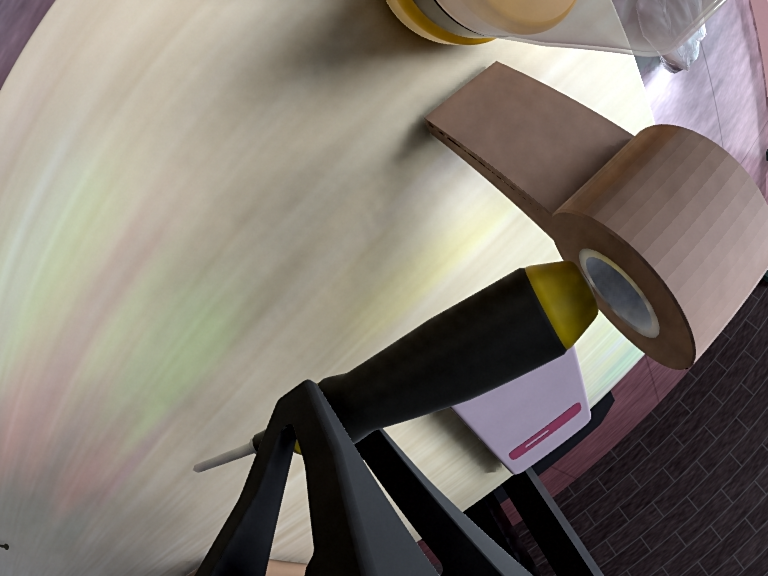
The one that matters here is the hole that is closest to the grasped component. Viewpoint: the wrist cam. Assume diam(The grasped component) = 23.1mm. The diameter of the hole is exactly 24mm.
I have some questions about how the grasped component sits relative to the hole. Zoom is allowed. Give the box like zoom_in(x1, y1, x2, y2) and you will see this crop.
zoom_in(300, 130, 740, 570)
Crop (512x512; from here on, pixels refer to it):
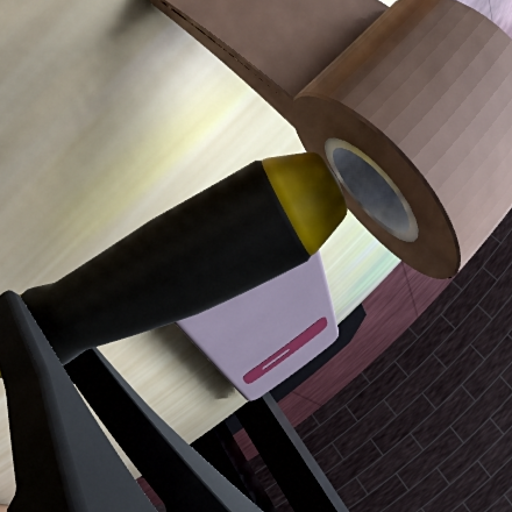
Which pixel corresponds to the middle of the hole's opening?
x=370, y=190
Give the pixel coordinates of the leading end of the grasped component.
x=337, y=179
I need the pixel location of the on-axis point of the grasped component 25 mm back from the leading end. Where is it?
x=232, y=236
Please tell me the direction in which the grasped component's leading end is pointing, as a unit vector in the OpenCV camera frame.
[0.79, -0.48, -0.39]
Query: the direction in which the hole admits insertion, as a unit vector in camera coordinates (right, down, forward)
[0.75, -0.65, -0.12]
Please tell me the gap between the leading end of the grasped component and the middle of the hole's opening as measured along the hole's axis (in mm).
5.9
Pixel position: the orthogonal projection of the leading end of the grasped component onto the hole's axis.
x=351, y=209
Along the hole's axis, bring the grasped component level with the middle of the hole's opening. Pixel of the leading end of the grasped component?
x=357, y=159
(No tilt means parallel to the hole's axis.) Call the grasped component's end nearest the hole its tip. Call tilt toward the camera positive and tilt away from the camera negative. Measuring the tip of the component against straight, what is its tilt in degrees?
+12°
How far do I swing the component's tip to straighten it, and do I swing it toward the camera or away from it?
12°, away from the camera
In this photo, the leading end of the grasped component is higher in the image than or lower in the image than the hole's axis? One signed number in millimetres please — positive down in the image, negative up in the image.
-6.6
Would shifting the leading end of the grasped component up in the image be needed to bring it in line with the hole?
No
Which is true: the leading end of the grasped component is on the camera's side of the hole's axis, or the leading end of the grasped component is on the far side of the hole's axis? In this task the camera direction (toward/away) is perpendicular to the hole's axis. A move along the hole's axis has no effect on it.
Camera's side
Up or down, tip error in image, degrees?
Down 14°
